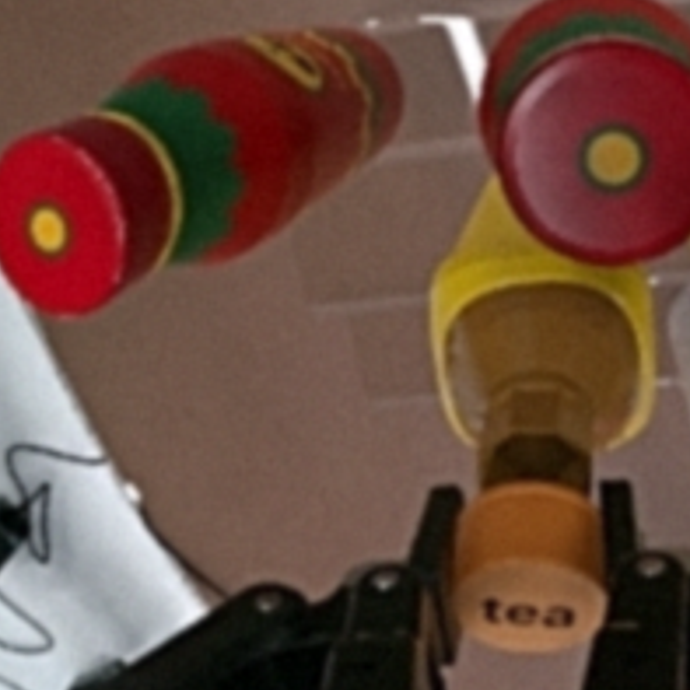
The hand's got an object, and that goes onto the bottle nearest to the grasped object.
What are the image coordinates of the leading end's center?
[532, 529]

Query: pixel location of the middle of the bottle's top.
[534, 476]

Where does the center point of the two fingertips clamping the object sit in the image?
[534, 527]

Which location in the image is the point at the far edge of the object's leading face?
[528, 574]

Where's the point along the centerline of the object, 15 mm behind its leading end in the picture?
[530, 587]

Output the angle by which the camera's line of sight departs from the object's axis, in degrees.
49.5

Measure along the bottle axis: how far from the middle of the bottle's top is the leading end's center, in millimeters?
7 mm

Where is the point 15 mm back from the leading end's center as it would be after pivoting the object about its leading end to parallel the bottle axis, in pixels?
[528, 577]

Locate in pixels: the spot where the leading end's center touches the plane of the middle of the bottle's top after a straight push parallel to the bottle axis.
[533, 509]

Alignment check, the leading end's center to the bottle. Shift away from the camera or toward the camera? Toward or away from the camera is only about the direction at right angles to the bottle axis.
Toward

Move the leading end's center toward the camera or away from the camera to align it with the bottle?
Toward

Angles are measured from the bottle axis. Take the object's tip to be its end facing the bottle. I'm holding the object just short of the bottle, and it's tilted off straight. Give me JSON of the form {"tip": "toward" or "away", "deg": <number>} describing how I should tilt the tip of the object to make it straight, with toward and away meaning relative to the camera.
{"tip": "away", "deg": 11.5}

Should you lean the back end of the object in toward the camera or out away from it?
toward

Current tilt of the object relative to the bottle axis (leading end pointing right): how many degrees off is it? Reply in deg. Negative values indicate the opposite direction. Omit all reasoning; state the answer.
-2.0

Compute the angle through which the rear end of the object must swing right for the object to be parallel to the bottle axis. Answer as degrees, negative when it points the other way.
-2.0
